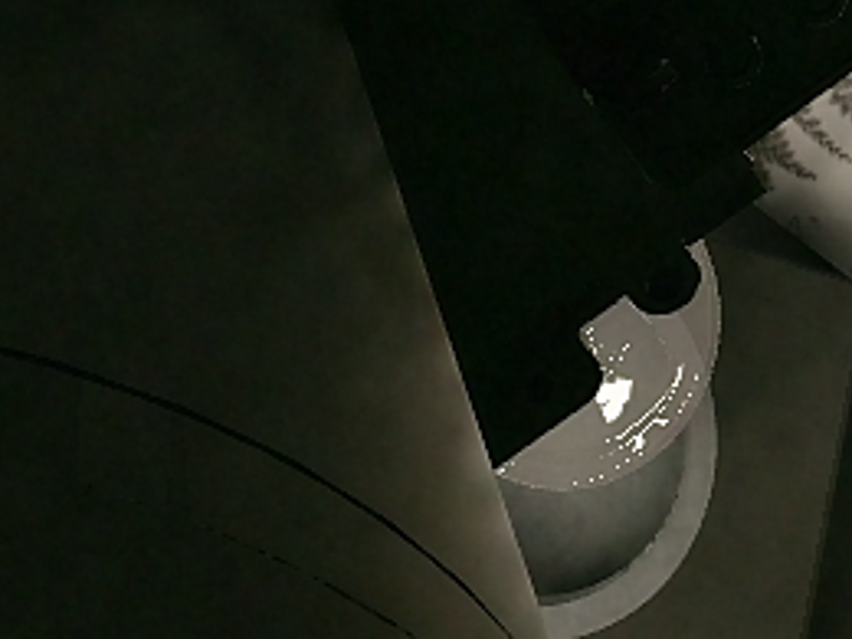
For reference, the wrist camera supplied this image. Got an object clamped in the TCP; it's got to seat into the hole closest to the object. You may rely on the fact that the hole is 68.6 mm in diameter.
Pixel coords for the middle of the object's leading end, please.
x=561, y=313

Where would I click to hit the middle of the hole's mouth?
x=521, y=419

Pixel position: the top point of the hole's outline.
x=515, y=251

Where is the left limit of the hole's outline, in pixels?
x=365, y=419

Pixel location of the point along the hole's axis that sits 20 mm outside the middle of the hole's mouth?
x=509, y=418

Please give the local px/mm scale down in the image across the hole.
5.2

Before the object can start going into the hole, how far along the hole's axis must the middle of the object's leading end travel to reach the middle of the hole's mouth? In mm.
Hard to tell from nearly end-on: roughly 3 to 33 mm. A side view would help.

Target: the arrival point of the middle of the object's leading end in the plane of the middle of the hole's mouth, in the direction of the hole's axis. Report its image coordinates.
x=566, y=317

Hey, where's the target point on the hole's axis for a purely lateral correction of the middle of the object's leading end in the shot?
x=515, y=418

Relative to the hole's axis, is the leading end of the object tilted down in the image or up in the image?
down

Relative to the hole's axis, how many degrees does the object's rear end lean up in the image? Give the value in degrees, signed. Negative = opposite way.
+9

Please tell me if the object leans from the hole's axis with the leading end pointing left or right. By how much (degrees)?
right, 14 deg

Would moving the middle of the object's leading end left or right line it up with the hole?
left

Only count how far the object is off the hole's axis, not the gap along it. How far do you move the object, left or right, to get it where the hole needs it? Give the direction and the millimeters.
10.6 mm left

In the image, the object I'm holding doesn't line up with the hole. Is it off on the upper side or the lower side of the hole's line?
upper

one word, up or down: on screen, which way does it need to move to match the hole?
down

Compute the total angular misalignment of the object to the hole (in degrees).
17 deg
